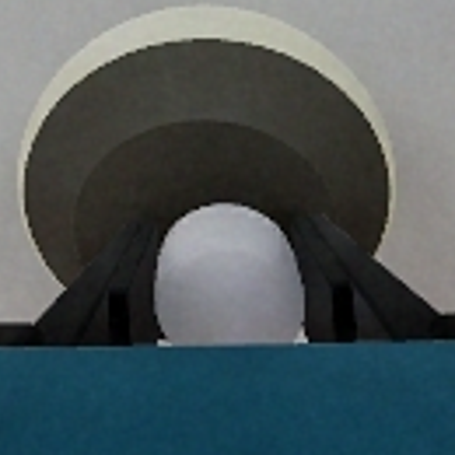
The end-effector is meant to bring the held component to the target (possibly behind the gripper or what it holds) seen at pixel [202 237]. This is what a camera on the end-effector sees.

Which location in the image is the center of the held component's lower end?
(225, 265)
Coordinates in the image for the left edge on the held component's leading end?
(159, 267)
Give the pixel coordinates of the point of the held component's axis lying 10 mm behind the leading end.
(227, 290)
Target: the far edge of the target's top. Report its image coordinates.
(209, 336)
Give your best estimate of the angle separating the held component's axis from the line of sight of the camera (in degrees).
30
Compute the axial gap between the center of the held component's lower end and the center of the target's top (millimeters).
16
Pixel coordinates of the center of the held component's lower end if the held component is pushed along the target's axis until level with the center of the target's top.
(221, 221)
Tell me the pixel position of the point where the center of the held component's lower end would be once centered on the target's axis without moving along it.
(204, 282)
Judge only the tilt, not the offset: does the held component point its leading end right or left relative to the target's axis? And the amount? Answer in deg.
1° right
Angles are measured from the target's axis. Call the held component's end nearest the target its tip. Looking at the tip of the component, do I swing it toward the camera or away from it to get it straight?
Toward
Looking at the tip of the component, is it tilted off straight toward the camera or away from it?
Away
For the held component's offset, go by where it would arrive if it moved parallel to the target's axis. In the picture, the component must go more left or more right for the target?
More left
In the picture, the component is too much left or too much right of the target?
Too much right
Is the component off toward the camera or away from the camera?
toward the camera
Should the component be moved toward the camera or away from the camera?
away from the camera
